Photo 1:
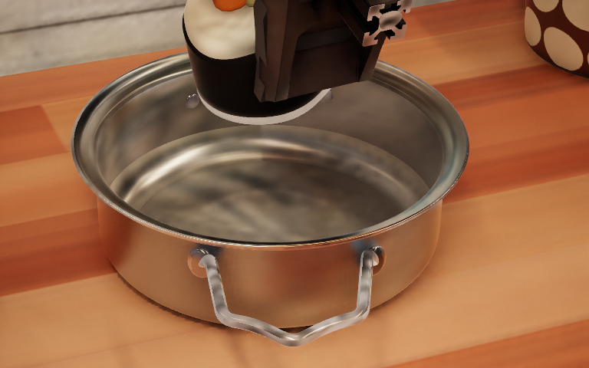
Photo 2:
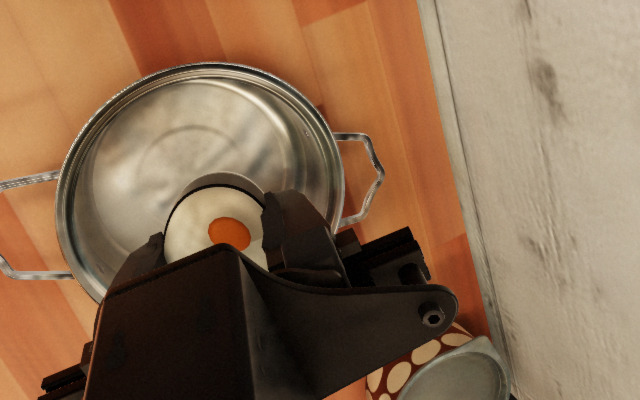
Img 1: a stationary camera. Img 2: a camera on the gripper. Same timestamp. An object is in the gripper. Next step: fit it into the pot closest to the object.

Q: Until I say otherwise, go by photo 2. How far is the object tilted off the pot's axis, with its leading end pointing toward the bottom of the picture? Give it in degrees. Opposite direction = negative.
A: 8.8

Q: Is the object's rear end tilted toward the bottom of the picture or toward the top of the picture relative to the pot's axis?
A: up

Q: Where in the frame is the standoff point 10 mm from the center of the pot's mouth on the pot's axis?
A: (218, 219)

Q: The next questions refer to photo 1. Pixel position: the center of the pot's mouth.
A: (270, 135)

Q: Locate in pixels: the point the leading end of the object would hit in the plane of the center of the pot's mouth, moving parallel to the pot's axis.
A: (272, 132)

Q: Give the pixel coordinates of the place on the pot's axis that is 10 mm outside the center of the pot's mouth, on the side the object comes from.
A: (270, 100)

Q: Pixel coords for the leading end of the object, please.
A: (273, 73)

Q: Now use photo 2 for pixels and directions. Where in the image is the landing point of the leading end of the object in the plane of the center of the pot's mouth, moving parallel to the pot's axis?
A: (215, 209)

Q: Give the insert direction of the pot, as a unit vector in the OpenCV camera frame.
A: [-0.37, -0.35, 0.86]

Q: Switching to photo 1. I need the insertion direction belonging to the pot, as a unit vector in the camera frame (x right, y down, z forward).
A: [-0.02, 0.84, 0.54]

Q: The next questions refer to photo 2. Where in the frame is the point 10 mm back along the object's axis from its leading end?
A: (226, 237)

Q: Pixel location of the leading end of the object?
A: (227, 228)

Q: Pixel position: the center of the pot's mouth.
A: (211, 208)

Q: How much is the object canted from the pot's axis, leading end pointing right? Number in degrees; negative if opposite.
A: 15.9

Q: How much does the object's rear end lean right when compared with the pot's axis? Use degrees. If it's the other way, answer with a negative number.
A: -15.9

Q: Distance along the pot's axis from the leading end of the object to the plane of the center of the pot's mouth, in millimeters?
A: 16.5 mm
